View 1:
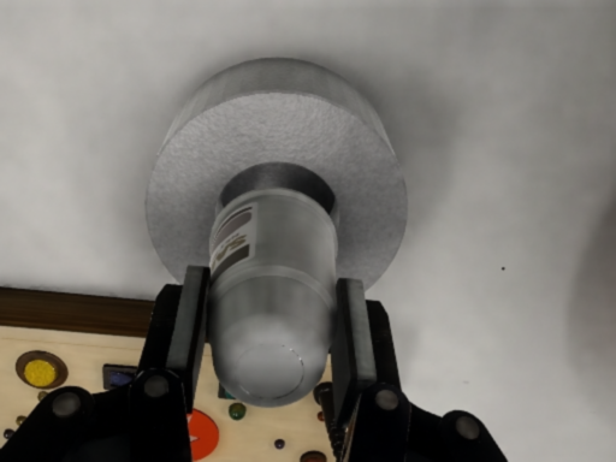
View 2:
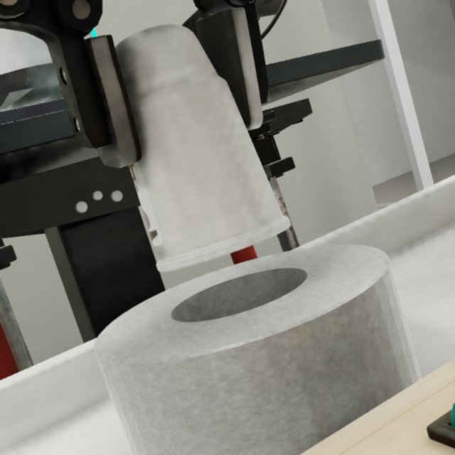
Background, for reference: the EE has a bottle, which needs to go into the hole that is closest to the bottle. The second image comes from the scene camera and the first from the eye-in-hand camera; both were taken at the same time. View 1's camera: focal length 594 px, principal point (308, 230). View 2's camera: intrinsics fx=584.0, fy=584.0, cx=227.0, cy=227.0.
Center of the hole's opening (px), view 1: (277, 219)
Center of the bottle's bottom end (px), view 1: (273, 245)
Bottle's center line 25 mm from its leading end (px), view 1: (273, 281)
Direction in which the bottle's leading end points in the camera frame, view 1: [-0.05, -0.42, 0.90]
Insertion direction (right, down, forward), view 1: [-0.03, -0.50, 0.87]
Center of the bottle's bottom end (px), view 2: (224, 248)
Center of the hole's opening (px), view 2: (238, 293)
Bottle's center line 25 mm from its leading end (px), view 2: (199, 174)
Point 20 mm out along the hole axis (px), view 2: (220, 235)
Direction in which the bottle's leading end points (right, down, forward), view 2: [0.33, 0.94, 0.05]
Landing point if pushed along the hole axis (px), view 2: (239, 294)
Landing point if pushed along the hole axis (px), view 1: (274, 223)

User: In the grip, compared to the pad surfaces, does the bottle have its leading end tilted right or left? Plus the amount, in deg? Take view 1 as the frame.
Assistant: 1 deg right

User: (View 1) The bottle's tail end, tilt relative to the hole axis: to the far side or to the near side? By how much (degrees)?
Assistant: 5 deg to the near side

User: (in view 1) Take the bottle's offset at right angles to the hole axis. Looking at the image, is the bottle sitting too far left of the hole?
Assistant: Yes

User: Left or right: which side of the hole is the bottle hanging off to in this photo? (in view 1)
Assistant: left

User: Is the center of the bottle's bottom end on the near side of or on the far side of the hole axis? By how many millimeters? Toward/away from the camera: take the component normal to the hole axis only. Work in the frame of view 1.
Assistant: 2.1 mm to the far side

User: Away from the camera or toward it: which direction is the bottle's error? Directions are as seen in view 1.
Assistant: Away from the camera.
